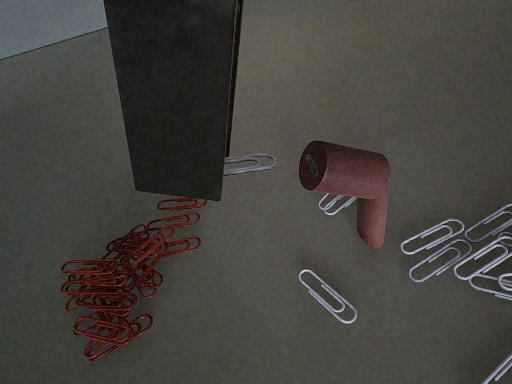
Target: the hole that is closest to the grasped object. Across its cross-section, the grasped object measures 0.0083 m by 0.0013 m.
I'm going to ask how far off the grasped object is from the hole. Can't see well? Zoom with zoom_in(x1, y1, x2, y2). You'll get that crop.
zoom_in(200, 90, 340, 230)
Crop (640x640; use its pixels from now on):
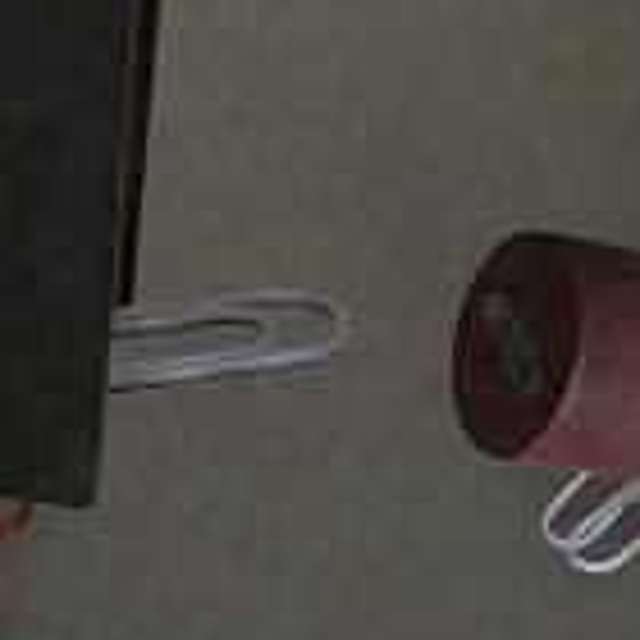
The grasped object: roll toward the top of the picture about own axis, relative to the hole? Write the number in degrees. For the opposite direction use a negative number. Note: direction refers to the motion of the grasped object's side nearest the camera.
+2.5
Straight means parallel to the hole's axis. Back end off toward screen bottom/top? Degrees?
Toward screen bottom, 16.8°
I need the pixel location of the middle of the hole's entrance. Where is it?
(512, 344)
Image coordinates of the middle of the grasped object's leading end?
(348, 316)
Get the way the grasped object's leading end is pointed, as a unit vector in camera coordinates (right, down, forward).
[0.93, -0.17, 0.32]
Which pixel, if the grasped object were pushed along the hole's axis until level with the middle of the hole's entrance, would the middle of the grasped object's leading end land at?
(513, 345)
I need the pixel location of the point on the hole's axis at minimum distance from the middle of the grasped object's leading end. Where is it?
(347, 315)
